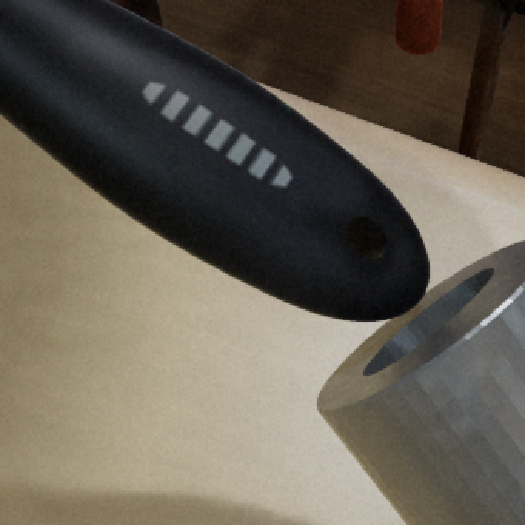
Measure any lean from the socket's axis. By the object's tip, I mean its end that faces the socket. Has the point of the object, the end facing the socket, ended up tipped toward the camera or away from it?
Away from it

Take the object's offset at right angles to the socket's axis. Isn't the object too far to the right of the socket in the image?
Yes

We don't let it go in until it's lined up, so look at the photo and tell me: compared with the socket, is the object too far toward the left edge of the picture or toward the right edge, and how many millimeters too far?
Toward the right edge, 1.4 mm

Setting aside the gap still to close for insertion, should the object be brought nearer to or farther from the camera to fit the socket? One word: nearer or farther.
nearer

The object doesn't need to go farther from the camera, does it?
No, it doesn't.

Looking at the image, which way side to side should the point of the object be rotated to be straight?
Left

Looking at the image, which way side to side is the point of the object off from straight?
Right

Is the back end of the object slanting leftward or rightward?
It slants leftward.
